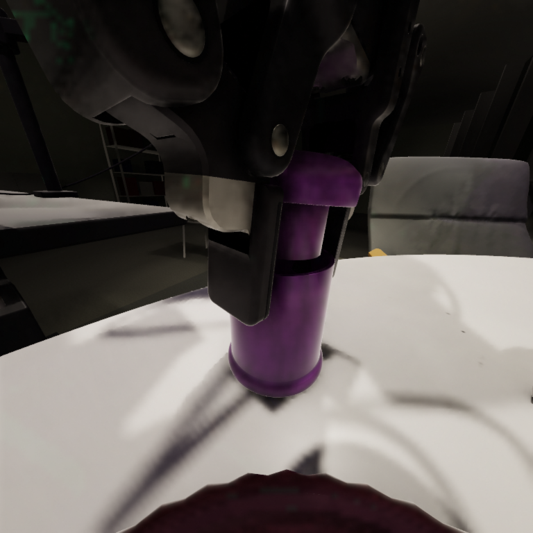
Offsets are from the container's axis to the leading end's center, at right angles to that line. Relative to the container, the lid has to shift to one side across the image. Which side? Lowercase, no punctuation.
left

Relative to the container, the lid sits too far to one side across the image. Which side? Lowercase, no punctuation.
right

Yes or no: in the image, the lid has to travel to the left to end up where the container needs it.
Yes

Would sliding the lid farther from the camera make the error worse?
No

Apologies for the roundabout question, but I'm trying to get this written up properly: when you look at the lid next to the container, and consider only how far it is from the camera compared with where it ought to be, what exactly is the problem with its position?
It's too close to the camera

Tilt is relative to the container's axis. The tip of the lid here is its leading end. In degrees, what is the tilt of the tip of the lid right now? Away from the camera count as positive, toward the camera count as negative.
-2.1°

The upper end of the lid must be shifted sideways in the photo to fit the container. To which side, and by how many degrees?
Left, 3.5°
